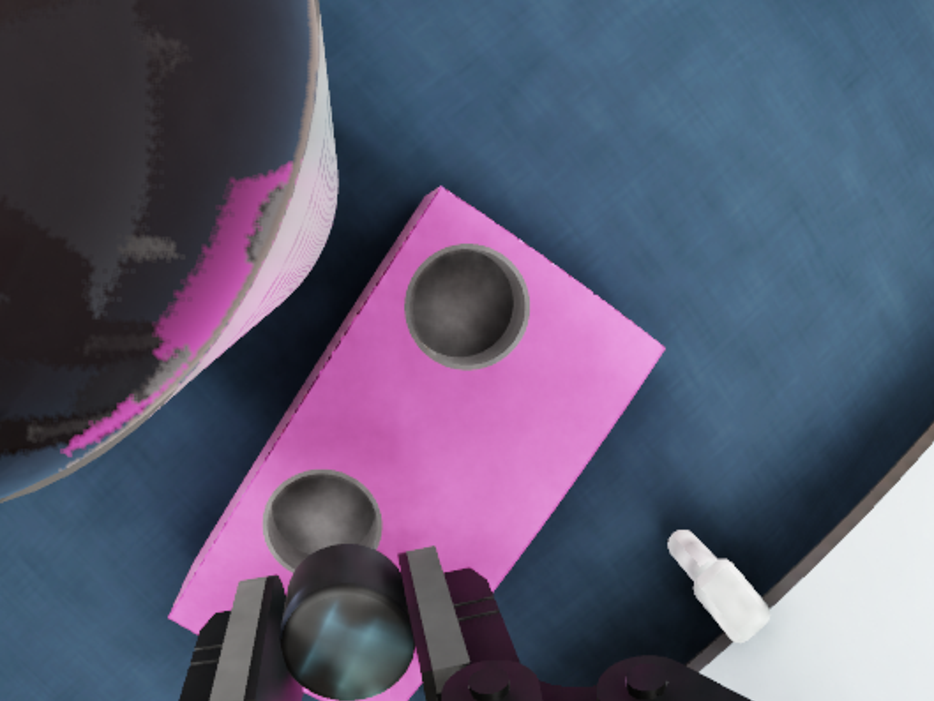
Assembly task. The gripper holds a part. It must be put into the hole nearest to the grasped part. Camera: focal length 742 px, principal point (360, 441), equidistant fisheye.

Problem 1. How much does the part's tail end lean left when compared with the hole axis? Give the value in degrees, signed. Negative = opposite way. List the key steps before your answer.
Leading end at (347, 598)
10 mm back along its center line: (347, 624)
If it were straight, that would be at (347, 625)
The difference has a component of 0.2 px left
At about 5.81 px/mm, that's 0.2 / 5.81 = 0.0 mm
Its tail end leans asin(0.0 / 10) = 0° that way
So: 0

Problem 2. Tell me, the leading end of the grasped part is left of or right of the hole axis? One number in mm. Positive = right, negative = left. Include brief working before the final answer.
Leading end at (347, 598), hole at (322, 526)
Gap along the axis ≈ 21.8 mm
Pushed straight in, it lands at (347, 552)
Its miss has a component of 25.9 px right
Scale that way ≈ 4.75 px/mm
Offset = 25.9 / 4.75 = 5.5 mm
So: 5.5

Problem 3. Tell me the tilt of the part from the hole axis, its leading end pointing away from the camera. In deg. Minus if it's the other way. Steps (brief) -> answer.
Leading end at (347, 598)
10 mm back along its center line: (347, 624)
If it were straight, that would be at (347, 625)
The difference has a component of 0.2 px closer to the camera
At about 5.03 px/mm, that's 0.2 / 5.03 = 0.0 mm
Its tail end leans asin(0.0 / 10) = 0° that way
So: 0

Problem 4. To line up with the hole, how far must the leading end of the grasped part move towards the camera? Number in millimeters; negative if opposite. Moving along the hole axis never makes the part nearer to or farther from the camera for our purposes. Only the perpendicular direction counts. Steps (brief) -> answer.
Leading end at (347, 598), hole at (322, 526)
Gap along the axis ≈ 21.8 mm
Pushed straight in, it lands at (347, 552)
Its miss has a component of 24.7 px farther from the camera
Scale that way ≈ 4.38 px/mm
Offset = 24.7 / 4.38 = 5.6 mm
So: 5.6
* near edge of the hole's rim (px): (323, 473)
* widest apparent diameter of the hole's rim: 110 px
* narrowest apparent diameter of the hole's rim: 102 px
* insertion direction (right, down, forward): [-0.02, -0.26, 0.97]
